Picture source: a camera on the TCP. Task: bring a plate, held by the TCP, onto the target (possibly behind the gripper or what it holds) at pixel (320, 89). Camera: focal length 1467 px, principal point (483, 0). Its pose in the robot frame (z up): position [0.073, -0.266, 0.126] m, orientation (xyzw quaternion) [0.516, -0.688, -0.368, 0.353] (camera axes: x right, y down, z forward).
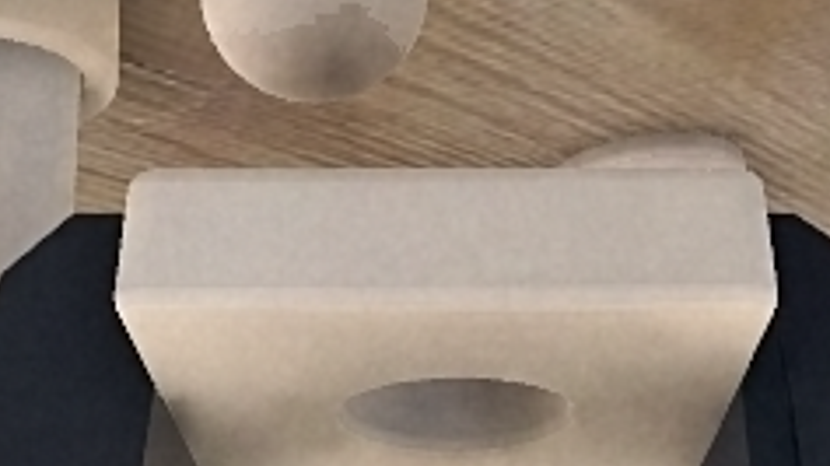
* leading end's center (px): (450, 291)
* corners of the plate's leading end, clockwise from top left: (126, 162), (767, 157), (682, 384), (219, 389)
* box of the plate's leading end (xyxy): [126, 157, 767, 389]
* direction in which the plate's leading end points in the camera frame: [-0.02, -0.83, 0.55]
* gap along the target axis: 19 mm
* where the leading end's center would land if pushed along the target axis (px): (429, 82)
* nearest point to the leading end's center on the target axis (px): (332, 301)

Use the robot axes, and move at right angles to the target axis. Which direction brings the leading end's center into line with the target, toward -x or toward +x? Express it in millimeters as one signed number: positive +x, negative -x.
3

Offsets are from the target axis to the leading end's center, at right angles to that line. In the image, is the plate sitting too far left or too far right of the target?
Right

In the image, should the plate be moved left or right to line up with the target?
Left

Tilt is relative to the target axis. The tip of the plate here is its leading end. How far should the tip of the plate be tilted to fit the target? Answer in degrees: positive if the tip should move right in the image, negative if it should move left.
-5°

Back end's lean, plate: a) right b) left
b

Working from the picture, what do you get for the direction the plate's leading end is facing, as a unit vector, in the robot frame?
[-0.10, -0.07, -0.99]

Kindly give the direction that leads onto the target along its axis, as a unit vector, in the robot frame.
[0.00, 0.00, -1.00]

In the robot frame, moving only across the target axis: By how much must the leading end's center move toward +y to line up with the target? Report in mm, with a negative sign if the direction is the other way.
9

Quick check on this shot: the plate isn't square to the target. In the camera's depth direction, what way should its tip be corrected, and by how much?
Toward the camera, 5°

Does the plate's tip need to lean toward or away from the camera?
It needs to lean toward the camera.

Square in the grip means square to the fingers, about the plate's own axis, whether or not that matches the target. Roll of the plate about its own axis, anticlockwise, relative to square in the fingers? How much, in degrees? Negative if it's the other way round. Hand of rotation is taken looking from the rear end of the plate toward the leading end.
1
